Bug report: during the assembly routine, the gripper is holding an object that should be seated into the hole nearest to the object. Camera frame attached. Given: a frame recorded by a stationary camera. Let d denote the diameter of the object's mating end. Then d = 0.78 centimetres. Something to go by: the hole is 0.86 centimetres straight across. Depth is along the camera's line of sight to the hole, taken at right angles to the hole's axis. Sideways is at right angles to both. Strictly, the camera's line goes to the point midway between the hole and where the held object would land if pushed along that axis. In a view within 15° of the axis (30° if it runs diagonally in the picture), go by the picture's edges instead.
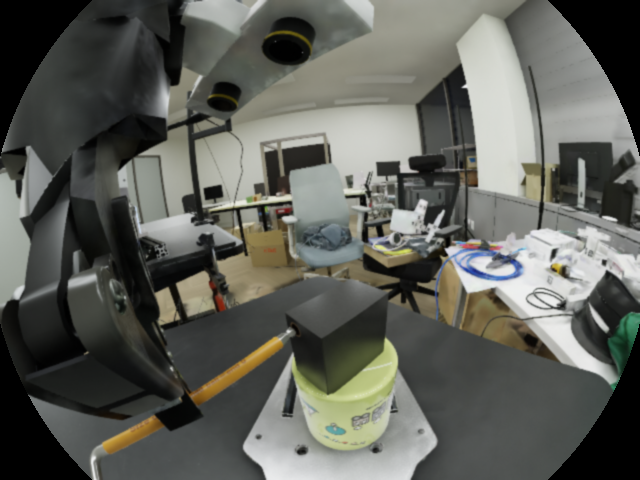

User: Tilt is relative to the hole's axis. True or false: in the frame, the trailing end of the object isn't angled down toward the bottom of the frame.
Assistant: False

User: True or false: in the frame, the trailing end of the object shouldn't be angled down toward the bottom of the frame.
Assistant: True

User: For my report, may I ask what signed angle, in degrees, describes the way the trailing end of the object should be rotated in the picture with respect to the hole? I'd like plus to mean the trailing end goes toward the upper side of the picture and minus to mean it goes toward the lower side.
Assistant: +9°
